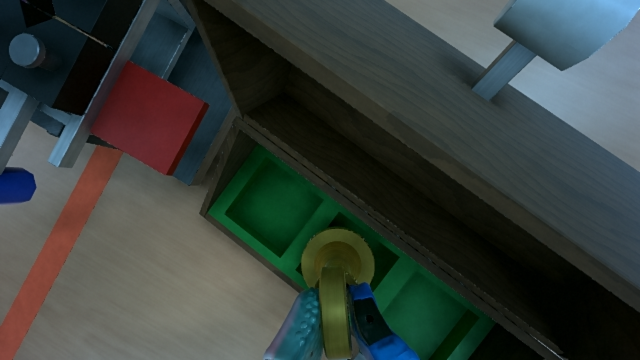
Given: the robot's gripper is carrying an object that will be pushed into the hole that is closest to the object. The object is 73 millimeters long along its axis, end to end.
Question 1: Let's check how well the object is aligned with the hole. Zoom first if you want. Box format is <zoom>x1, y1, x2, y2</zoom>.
<zoom>240, 130, 470, 360</zoom>
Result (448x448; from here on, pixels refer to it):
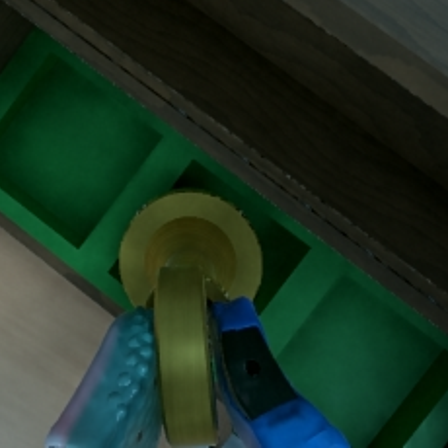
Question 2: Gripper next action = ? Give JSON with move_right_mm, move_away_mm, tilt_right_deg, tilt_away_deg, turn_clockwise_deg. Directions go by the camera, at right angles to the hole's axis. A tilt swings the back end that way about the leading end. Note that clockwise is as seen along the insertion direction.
{"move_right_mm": 5.1, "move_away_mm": 2.1, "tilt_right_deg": 0, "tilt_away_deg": 1, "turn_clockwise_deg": 0}
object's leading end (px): [190, 257]
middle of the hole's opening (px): [207, 260]
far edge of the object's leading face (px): [193, 327]
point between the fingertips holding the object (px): [184, 308]
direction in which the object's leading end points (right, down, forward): [0.08, 0.04, 1.00]
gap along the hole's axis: 4 mm
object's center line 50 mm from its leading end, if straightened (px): [188, 333]
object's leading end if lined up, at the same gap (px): [208, 264]
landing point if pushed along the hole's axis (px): [190, 253]
